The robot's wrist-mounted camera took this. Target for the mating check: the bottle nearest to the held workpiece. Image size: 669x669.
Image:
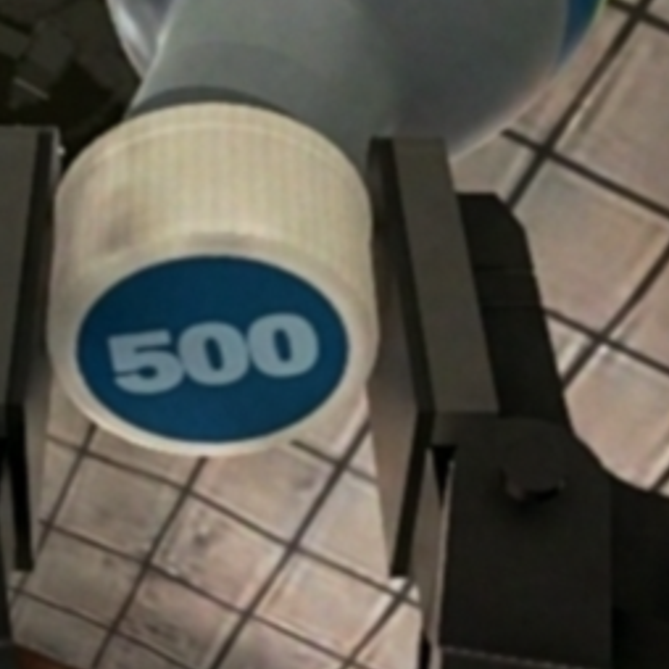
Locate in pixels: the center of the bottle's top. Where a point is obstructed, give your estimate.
(228, 185)

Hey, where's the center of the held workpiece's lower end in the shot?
(211, 226)

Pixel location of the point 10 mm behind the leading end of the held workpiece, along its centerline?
(212, 298)

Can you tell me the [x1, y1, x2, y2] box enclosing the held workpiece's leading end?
[52, 102, 370, 336]

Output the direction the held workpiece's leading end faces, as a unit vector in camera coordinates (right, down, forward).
[-0.01, -0.65, 0.76]

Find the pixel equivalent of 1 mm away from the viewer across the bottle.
7.0

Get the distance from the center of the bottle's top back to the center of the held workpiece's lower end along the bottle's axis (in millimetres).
6.3

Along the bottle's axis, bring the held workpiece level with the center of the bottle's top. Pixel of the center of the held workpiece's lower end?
(231, 185)

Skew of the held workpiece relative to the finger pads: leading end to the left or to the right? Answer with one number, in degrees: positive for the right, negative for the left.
0

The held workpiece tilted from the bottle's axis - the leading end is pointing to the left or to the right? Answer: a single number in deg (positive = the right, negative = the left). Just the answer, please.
-17

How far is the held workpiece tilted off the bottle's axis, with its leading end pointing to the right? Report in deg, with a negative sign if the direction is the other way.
-17

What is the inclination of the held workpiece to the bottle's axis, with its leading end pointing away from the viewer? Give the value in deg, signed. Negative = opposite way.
7

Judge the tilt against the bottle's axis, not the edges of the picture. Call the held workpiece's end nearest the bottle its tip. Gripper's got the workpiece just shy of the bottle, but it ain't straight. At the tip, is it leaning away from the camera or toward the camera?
Away

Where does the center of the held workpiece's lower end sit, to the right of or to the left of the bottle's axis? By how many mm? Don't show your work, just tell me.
0.2 mm right
